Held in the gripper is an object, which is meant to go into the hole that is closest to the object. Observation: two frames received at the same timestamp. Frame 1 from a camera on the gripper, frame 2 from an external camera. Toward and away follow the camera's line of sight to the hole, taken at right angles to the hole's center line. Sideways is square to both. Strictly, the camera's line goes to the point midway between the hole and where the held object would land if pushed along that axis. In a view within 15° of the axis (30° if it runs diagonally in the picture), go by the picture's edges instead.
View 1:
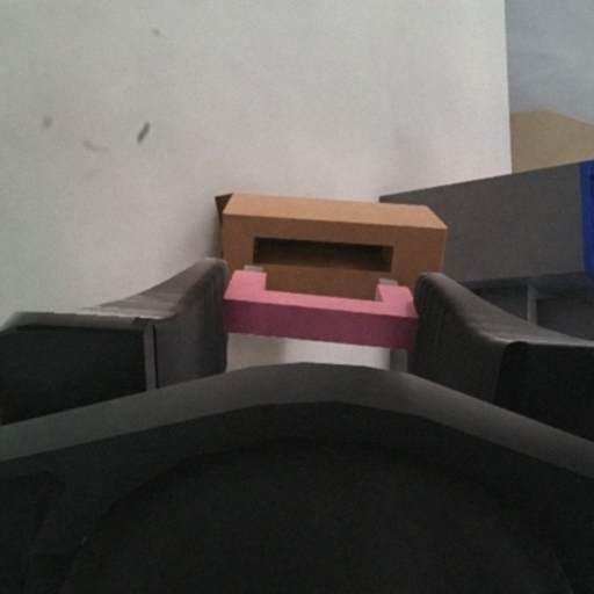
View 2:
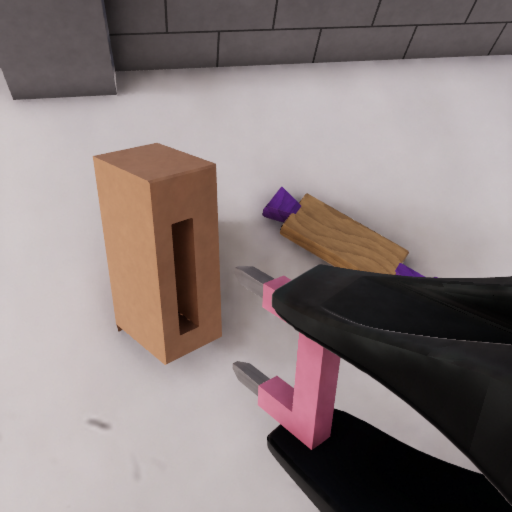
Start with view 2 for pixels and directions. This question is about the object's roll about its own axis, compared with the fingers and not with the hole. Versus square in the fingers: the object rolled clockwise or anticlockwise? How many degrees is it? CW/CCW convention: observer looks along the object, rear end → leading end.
Clockwise, 3°

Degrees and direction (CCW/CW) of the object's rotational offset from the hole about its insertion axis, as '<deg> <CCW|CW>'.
2 CW

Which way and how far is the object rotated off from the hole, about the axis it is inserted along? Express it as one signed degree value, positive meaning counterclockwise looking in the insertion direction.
-2°

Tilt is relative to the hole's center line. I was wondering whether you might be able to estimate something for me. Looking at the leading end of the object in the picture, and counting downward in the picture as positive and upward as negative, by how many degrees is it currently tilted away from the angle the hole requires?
-2°

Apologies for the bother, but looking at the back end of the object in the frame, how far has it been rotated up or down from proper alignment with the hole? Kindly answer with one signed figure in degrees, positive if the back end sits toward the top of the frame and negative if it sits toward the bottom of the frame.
-2°
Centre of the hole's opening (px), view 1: (322, 254)
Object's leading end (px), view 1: (319, 276)
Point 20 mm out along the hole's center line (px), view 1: (325, 272)
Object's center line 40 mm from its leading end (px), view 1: (321, 325)
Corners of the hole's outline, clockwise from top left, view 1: (253, 236), (393, 246), (390, 272), (252, 263)
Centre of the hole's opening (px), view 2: (186, 278)
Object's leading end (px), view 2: (235, 319)
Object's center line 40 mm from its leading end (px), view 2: (328, 384)
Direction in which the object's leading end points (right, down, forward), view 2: [-0.65, -0.36, 0.67]
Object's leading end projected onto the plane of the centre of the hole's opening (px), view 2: (183, 285)
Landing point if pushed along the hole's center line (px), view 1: (316, 249)
